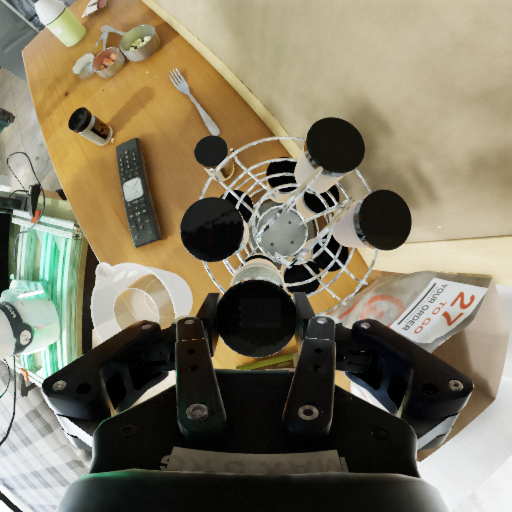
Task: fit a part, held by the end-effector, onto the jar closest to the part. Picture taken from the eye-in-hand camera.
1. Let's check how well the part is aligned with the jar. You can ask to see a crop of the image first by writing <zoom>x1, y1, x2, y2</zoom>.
<zoom>170, 220, 300, 350</zoom>
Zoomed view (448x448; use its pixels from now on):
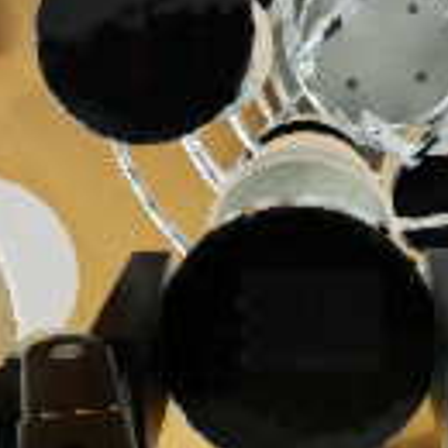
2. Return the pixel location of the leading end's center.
[299, 325]
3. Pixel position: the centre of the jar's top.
[301, 246]
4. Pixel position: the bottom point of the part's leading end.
[299, 447]
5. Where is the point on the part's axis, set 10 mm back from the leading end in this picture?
[297, 342]
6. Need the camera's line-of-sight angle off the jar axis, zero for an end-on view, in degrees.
10°
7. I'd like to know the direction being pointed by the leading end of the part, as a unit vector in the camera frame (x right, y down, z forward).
[0.04, -0.04, 1.00]
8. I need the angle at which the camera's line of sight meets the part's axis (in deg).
16°
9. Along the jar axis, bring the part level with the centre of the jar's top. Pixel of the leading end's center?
[304, 275]
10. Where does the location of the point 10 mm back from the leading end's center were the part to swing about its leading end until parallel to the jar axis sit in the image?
[297, 342]
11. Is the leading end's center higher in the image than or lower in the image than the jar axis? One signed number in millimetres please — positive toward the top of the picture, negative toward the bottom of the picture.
-6.4
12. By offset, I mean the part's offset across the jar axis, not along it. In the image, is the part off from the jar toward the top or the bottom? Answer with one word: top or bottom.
bottom
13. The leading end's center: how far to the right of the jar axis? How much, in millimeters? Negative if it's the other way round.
0.7
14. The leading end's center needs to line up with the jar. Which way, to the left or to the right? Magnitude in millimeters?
Left, 0.7 mm
